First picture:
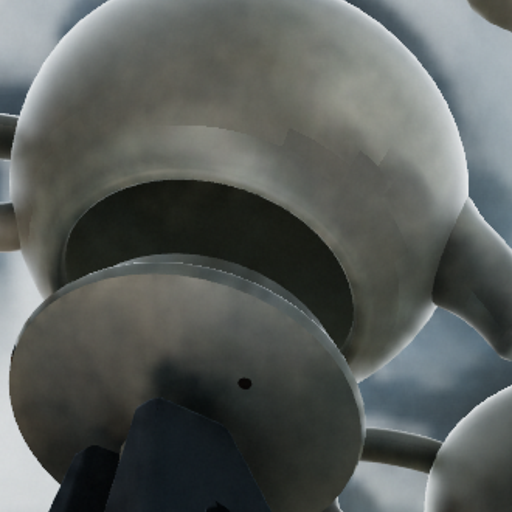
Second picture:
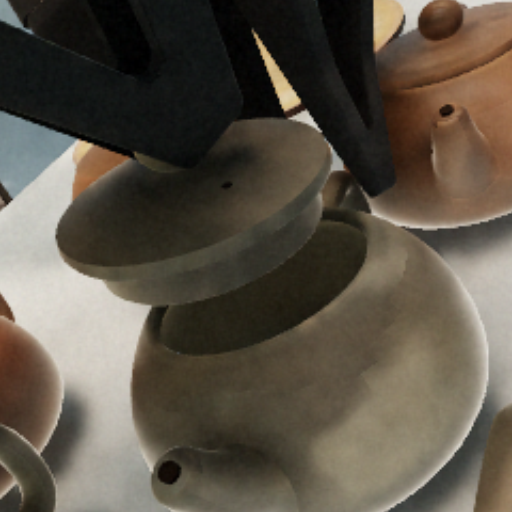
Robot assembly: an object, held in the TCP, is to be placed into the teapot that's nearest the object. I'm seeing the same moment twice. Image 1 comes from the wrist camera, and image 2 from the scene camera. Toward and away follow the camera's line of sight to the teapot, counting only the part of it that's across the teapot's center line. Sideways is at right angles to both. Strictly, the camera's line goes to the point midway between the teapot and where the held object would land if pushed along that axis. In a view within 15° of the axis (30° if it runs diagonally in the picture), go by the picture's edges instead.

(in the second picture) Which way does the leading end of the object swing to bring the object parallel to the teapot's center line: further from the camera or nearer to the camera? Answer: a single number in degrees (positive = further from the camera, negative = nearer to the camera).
-3.6
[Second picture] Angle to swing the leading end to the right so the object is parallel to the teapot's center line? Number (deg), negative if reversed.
5.0
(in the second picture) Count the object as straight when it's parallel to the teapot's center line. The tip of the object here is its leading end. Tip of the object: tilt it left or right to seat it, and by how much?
Right by 5.0°
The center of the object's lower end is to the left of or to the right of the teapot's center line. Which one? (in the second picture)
Left
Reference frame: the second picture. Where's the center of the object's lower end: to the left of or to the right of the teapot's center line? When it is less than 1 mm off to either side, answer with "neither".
Left
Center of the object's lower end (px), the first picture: (198, 372)
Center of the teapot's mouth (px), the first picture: (205, 300)
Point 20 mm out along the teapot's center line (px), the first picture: (175, 395)
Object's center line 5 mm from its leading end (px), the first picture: (191, 394)
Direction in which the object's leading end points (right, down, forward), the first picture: [0.15, -0.59, 0.79]
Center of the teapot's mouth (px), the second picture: (259, 277)
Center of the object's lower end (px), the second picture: (213, 236)
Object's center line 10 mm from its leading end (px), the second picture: (192, 188)
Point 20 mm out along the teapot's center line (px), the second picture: (212, 187)
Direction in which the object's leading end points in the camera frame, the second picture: [0.24, 0.71, 0.66]
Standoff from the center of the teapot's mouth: 11.4 mm
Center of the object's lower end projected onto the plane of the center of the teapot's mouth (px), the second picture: (239, 284)
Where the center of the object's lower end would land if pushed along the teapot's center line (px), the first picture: (214, 321)
